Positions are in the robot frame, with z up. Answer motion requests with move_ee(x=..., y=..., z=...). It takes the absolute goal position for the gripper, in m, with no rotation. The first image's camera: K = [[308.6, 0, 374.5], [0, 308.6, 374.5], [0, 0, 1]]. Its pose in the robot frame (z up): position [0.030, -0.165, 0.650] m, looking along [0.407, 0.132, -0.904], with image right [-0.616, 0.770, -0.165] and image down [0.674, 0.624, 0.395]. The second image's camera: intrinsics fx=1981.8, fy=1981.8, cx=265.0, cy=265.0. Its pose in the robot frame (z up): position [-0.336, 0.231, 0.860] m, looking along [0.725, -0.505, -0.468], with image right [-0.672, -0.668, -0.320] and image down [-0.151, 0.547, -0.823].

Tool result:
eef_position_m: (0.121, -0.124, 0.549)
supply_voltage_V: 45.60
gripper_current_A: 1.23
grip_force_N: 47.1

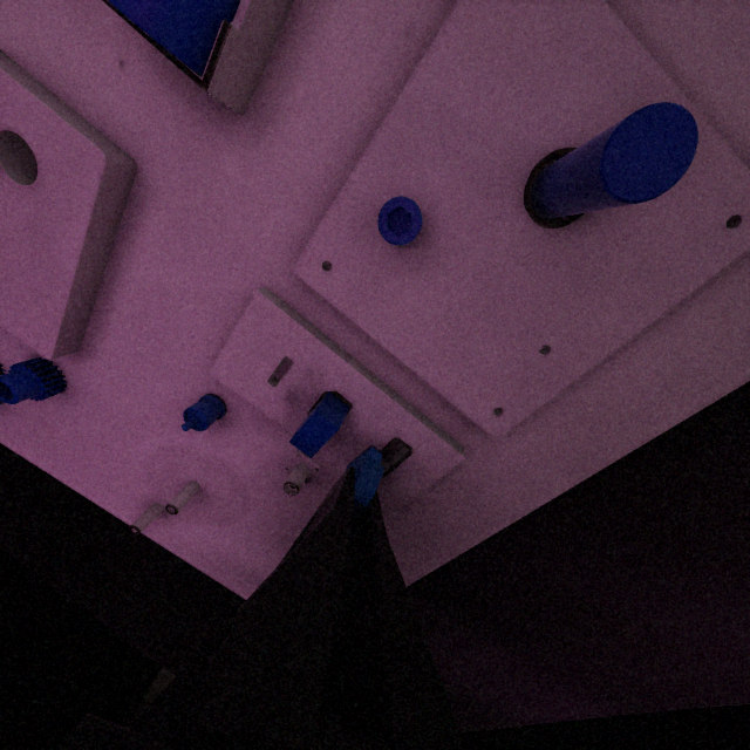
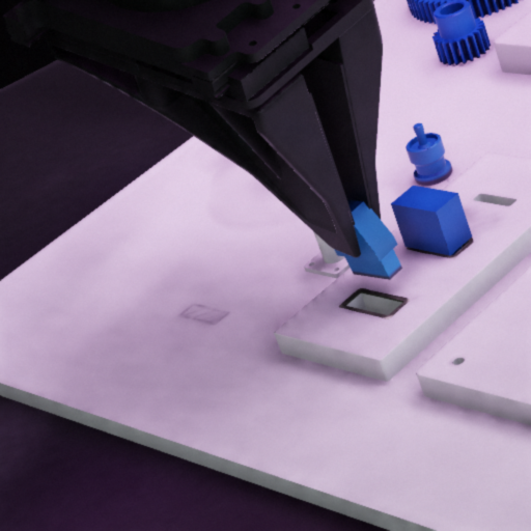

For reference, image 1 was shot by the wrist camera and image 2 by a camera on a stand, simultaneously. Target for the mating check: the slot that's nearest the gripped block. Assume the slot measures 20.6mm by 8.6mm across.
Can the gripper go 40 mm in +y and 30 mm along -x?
move_ee(x=0.091, y=-0.084, z=0.549)
